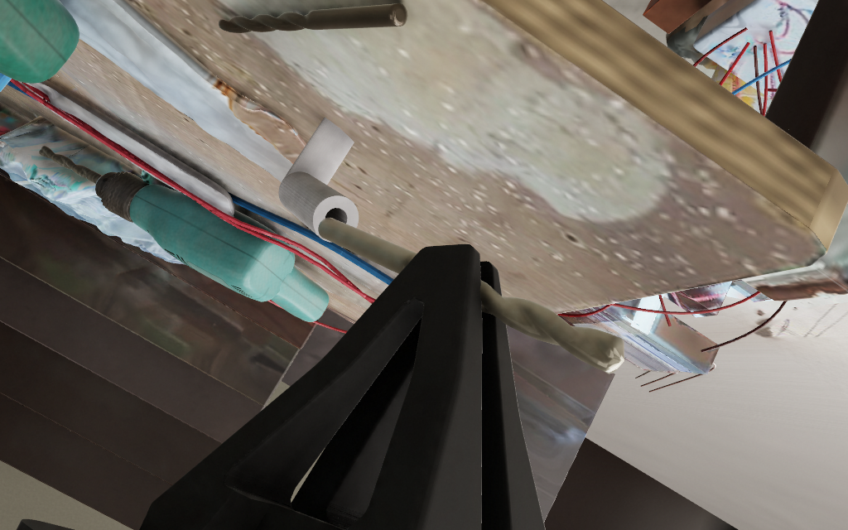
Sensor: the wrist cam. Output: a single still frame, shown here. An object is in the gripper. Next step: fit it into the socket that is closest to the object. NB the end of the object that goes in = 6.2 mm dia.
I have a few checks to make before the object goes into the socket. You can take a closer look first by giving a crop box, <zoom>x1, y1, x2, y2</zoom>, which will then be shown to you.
<zoom>230, 90, 410, 270</zoom>
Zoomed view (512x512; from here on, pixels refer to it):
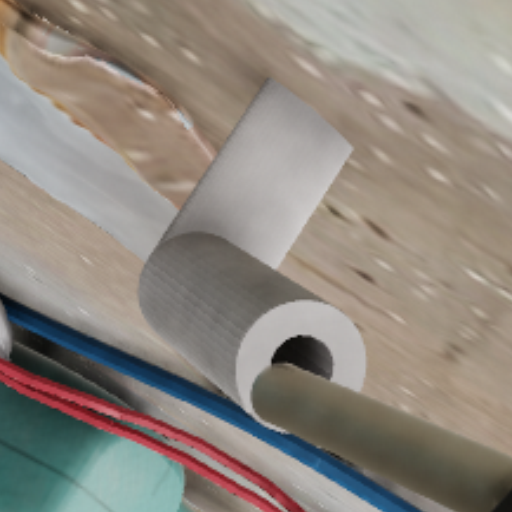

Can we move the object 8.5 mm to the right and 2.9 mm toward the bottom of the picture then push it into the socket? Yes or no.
No. Swing the object's tail end 11° to the left, pivoting on its leading end. Then make that move, and guide it straight in.

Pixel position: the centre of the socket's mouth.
(301, 367)

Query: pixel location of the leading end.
(278, 393)

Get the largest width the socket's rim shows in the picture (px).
67

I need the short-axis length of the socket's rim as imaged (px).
62

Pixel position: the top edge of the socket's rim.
(300, 334)

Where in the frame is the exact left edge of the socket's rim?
(269, 371)

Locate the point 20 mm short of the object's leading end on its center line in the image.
(384, 440)

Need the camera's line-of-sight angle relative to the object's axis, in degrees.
31

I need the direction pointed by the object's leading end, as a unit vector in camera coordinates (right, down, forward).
[-0.59, -0.26, 0.77]

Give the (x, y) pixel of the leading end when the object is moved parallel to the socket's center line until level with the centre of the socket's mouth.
(224, 349)
